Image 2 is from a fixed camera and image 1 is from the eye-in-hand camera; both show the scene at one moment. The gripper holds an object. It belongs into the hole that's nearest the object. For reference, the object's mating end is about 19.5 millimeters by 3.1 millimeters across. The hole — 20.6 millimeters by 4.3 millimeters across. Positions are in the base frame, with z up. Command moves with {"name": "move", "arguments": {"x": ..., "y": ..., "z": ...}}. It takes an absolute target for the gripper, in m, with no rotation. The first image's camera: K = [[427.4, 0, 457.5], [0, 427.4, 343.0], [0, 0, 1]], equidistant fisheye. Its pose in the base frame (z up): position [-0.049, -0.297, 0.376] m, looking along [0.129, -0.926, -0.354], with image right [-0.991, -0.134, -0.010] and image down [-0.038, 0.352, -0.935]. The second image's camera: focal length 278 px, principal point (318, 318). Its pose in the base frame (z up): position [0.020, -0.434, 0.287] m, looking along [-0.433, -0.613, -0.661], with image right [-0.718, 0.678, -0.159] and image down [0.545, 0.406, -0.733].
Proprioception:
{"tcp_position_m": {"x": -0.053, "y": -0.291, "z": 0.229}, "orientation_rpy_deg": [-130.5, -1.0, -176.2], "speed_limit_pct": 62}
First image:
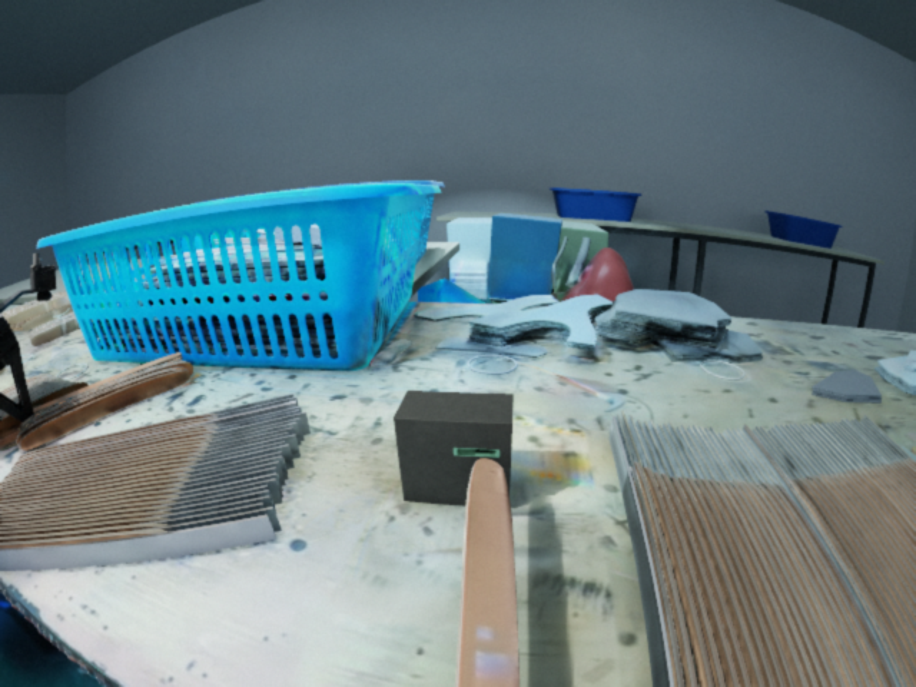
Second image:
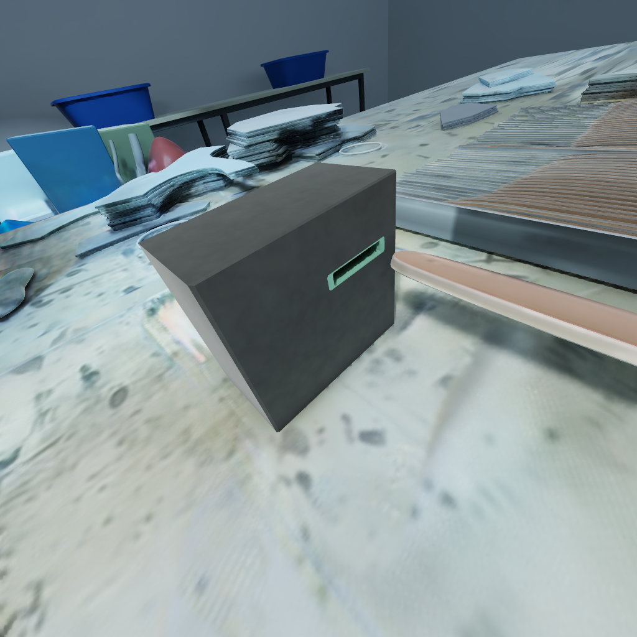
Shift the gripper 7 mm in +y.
{"name": "move", "arguments": {"x": -0.053, "y": -0.284, "z": 0.229}}
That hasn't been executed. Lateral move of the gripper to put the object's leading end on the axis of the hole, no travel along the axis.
{"name": "move", "arguments": {"x": -0.046, "y": -0.291, "z": 0.228}}
